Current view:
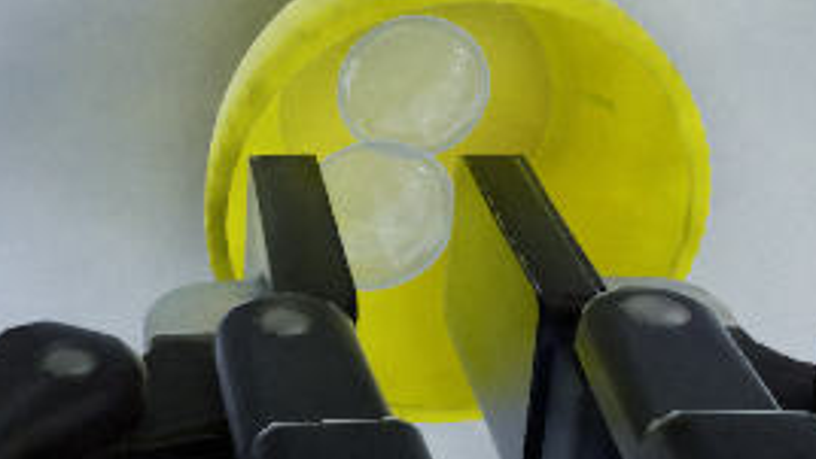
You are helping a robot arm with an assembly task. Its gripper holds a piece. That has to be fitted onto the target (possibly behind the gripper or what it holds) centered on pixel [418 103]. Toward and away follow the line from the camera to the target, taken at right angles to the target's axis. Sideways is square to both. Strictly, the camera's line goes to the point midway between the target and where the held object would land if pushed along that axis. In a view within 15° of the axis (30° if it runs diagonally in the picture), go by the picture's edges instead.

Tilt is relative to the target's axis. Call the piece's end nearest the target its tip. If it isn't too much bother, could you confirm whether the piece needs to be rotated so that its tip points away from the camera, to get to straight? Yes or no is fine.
Yes
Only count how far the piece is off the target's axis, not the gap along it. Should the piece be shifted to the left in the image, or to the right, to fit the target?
It should be shifted to the right.
